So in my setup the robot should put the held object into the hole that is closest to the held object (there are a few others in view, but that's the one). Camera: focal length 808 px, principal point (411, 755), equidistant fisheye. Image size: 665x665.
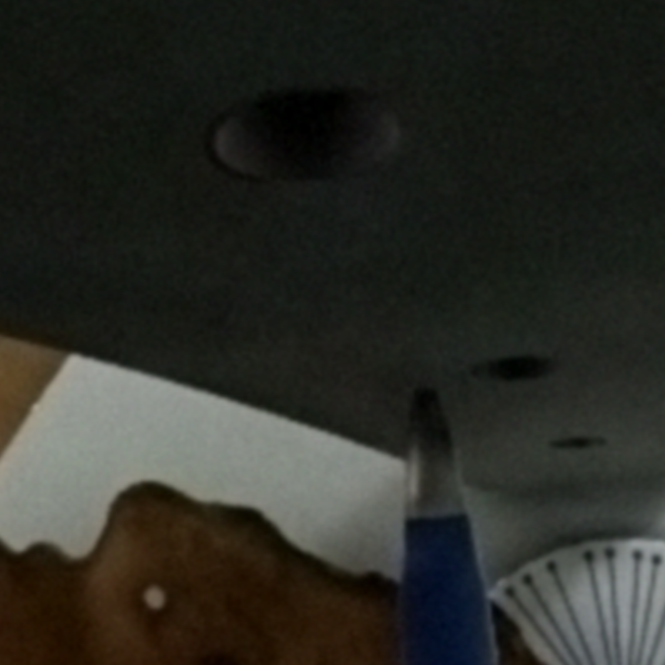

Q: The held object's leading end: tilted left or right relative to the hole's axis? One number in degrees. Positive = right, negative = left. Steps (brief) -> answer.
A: Leading end at (425, 389)
20 mm back along its center line: (440, 557)
If it were straight, that would be at (438, 558)
The difference has a component of 1.1 px right
At about 8.62 px/mm, that's 1.1 / 8.62 = 0.1 mm
Its rear end leans asin(0.1 / 20) = 0° that way
Final answer: 0
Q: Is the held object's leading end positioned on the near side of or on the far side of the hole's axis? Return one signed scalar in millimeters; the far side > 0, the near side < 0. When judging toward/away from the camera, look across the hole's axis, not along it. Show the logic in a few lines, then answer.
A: Leading end at (425, 389), hole at (518, 369)
Gap along the axis ≈ 1.4 mm
Pushed straight in, it lands at (424, 378)
Its miss has a component of 2.7 px to the far side
Scale that way ≈ 2.19 px/mm
Offset = 2.7 / 2.19 = 1.2 mm
Final answer: 1.2
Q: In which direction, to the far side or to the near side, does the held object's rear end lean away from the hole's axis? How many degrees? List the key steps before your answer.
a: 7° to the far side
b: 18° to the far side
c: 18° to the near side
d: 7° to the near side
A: If it were straight, the held object would be seen about 76° from end-on
It's seen about 83° from end-on
Its rear end leans 83 - 76 = 7° to the far side, so its leading end points to the near side
Final answer: a
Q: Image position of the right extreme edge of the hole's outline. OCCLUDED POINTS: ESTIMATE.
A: (559, 367)
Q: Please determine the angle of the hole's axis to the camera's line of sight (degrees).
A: 75°
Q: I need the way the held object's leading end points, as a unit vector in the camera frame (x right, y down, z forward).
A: [-0.09, -0.94, -0.32]
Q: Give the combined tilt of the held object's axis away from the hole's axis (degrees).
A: 7°
